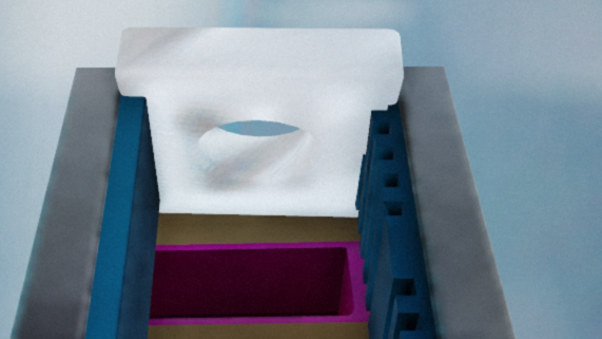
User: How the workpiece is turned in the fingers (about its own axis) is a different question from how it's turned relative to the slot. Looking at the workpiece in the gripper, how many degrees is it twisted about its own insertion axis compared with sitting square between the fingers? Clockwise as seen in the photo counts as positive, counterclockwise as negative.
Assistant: 2°
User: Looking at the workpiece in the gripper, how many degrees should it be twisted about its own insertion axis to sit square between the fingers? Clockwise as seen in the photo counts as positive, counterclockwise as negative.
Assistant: -2°
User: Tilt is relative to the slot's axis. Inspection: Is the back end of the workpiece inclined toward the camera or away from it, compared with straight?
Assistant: The back end is inclined 6° toward the camera.
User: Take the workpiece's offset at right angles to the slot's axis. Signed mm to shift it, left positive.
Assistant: 5 mm
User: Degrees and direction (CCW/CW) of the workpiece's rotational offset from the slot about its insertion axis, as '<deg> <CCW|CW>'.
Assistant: 3 CW
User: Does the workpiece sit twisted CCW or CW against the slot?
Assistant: It sits twisted 3° CW.
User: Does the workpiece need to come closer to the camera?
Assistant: Yes.
